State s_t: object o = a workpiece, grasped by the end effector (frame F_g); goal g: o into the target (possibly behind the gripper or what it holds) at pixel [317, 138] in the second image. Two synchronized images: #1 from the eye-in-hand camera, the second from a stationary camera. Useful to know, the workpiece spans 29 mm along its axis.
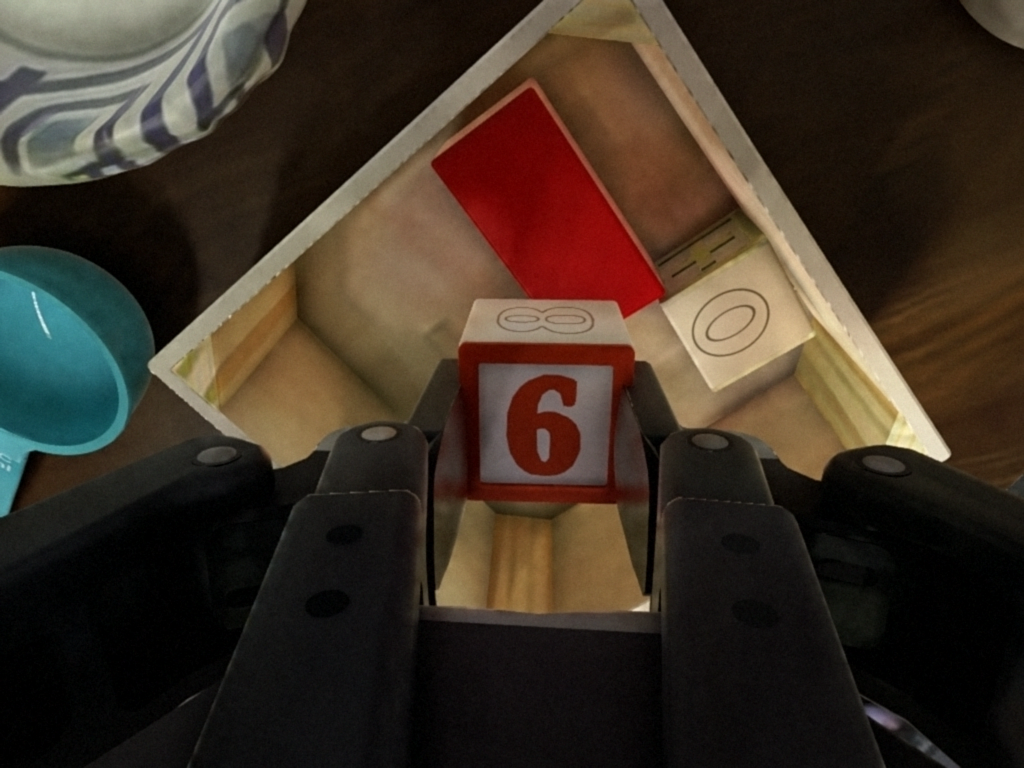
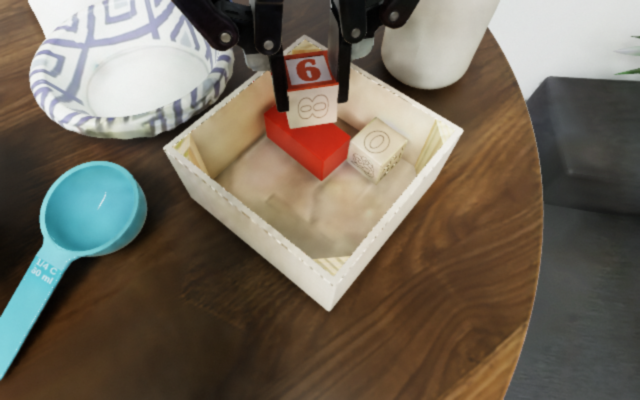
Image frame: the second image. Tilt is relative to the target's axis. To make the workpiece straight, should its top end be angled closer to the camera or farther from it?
It should be angled closer to the camera.
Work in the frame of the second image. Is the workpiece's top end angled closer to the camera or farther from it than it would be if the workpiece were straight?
It's angled farther from the camera.
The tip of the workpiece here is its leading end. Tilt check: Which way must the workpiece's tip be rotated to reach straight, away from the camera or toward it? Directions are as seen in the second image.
The tip must be rotated 7° away from the camera.
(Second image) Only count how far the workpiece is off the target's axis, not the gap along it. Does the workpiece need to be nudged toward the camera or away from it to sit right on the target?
Toward it
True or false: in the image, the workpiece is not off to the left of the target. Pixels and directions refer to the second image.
False
